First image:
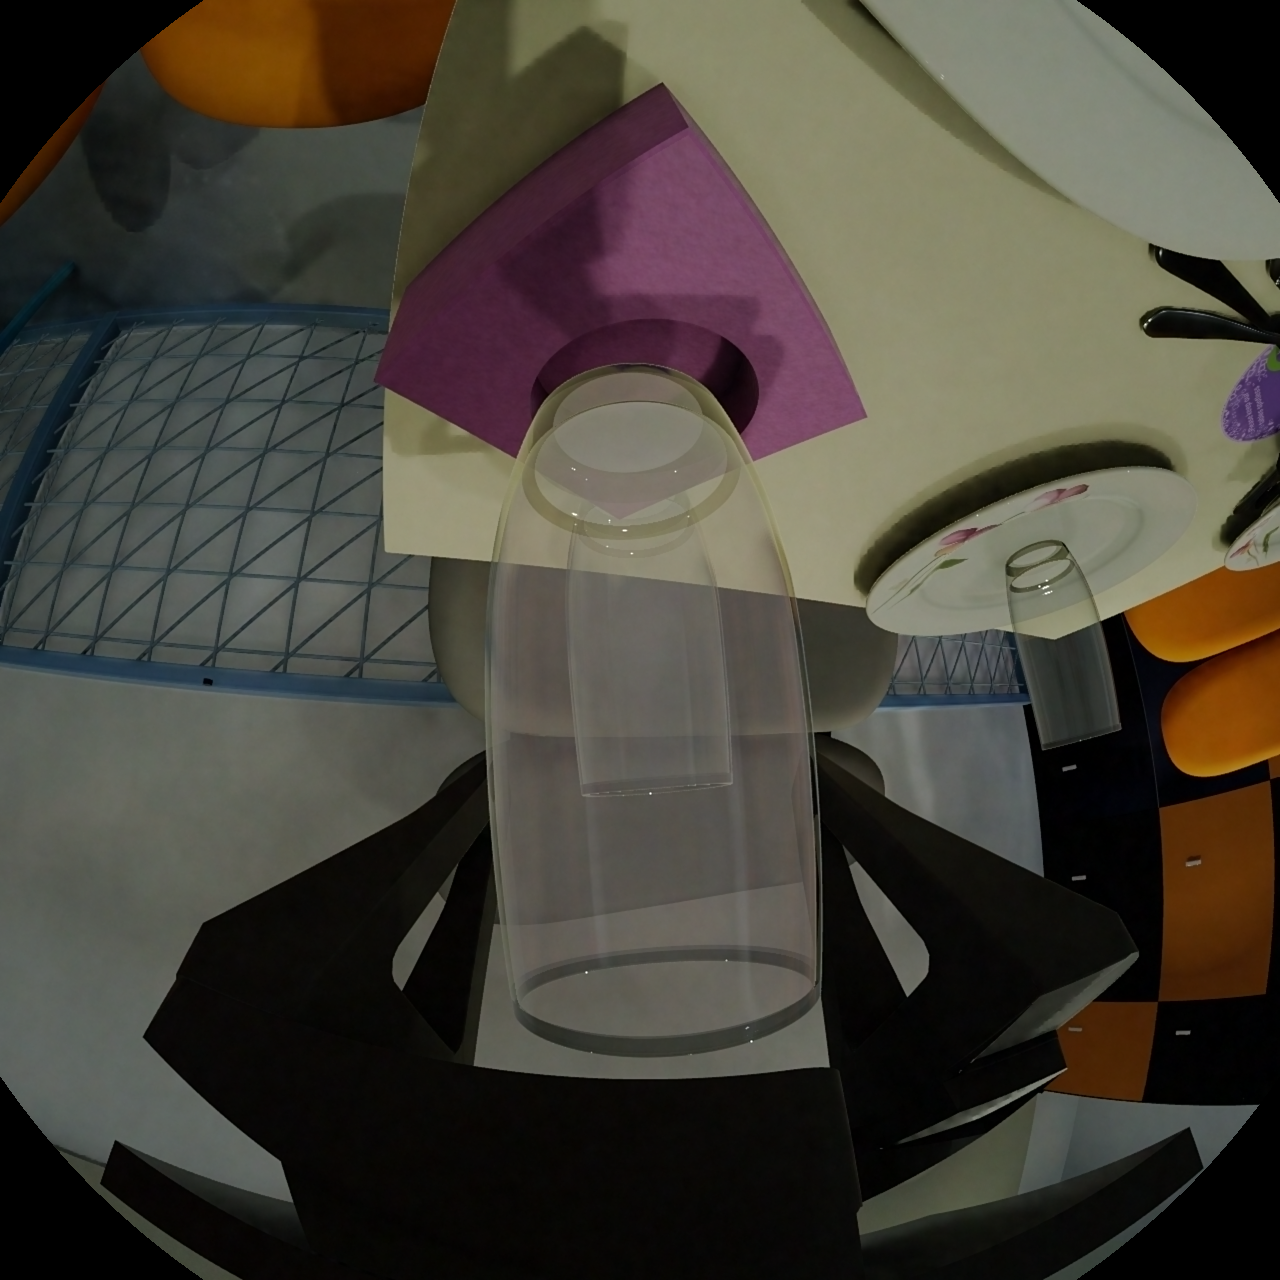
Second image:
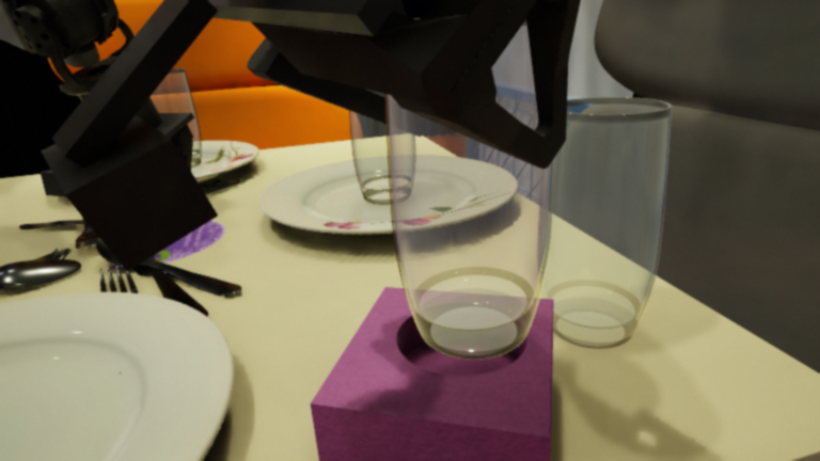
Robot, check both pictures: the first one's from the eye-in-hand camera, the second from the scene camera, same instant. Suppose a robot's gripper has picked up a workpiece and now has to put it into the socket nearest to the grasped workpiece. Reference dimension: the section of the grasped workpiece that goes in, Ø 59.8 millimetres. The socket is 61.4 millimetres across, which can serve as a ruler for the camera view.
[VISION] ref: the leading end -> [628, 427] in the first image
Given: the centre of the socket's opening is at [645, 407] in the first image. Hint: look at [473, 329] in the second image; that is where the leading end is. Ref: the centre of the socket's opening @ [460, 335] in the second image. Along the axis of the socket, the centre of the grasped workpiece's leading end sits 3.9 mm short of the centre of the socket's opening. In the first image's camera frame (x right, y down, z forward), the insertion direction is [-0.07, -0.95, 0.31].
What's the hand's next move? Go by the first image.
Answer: Shift the workpiece 5.1 mm right and 3.2 mm toward the camera. Then slide it straight in.
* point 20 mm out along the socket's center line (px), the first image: [651, 465]
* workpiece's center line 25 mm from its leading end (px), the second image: [472, 282]
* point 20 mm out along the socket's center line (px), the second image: [460, 297]
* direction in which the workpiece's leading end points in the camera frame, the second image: [0.07, 0.92, 0.39]
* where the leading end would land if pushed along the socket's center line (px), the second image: [473, 336]
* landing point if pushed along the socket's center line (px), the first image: [627, 417]
